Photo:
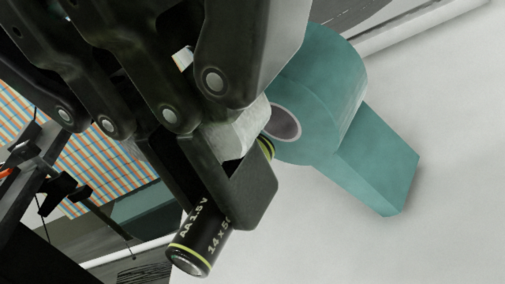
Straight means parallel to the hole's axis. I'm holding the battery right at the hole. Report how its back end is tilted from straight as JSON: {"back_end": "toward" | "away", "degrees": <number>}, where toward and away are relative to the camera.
{"back_end": "toward", "degrees": 5}
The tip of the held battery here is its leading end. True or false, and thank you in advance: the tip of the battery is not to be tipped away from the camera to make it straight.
True
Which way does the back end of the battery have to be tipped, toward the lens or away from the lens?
Away from the lens
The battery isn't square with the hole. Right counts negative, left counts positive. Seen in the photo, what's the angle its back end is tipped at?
-3°
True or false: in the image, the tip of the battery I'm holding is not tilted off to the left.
False
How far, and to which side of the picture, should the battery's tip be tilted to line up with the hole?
3° to the right
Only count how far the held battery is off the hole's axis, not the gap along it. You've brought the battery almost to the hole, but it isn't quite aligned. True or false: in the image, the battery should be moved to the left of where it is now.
False
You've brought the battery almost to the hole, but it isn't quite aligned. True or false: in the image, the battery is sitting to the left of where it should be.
True
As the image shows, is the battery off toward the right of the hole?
No
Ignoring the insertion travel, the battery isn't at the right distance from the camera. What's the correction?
Move it farther from the camera.
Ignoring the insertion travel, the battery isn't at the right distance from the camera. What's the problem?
It's too close to the camera.
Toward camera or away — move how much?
1.4 mm away from the camera.
